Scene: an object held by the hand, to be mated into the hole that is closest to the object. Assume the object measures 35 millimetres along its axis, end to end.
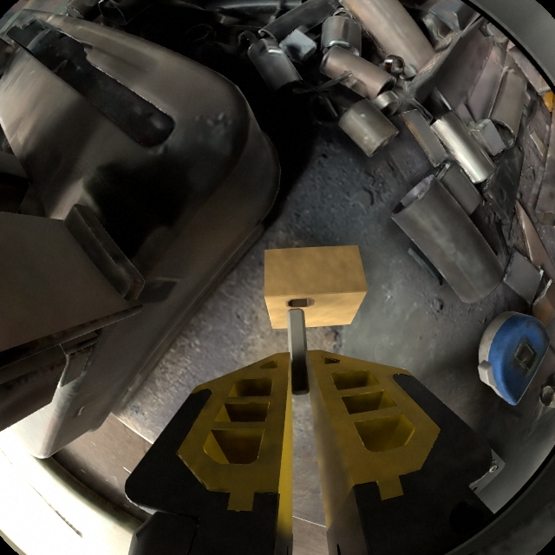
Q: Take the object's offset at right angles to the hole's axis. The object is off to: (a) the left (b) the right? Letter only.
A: a
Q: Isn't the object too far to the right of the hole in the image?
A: No
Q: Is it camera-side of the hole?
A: Yes.
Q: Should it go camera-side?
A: No.
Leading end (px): [295, 309]
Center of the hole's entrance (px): [300, 303]
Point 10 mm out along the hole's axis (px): [301, 324]
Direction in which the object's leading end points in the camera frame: [-0.03, -0.84, 0.54]
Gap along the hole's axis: 4.4 mm
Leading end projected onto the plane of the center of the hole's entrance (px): [294, 300]
